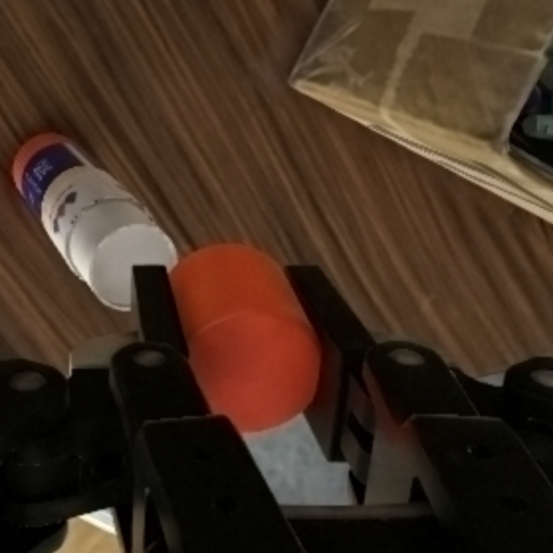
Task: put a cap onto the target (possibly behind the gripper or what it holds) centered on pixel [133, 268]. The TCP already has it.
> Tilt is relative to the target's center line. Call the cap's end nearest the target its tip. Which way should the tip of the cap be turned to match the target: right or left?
Left
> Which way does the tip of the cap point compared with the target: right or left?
Right
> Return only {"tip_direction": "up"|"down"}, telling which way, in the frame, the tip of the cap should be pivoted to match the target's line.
{"tip_direction": "down"}
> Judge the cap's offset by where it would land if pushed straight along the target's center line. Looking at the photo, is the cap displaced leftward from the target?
No
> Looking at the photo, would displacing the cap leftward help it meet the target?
Yes
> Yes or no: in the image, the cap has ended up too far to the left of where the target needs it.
No
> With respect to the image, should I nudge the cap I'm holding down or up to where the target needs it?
down
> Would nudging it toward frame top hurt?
Yes
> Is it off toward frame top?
Yes
